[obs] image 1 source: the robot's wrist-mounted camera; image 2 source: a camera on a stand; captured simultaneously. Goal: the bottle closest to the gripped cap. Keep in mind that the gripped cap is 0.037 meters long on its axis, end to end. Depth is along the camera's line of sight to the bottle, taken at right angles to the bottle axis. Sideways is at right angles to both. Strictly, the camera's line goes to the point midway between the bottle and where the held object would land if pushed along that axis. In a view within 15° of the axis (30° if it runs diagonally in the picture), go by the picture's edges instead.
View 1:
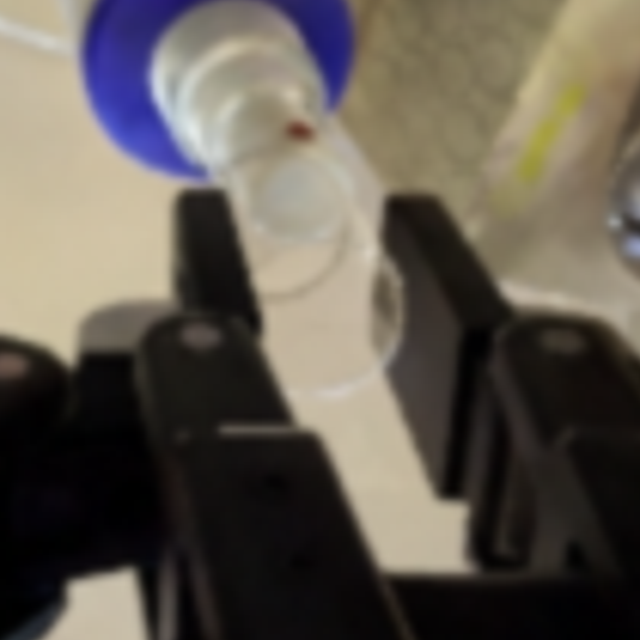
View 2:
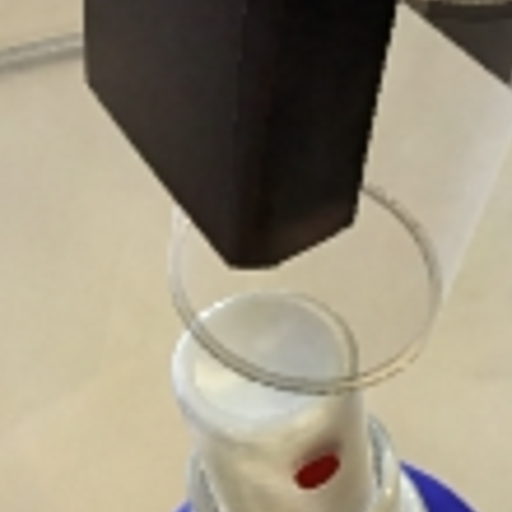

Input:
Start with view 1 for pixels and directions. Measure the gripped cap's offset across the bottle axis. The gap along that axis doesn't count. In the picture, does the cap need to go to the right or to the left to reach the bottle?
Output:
It needs to go to the right.
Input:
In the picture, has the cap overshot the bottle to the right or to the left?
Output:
It has overshot to the left.
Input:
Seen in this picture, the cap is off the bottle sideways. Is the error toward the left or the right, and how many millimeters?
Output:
Toward the left, 5.8 mm
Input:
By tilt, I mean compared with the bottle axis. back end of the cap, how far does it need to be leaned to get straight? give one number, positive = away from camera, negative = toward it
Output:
+14°
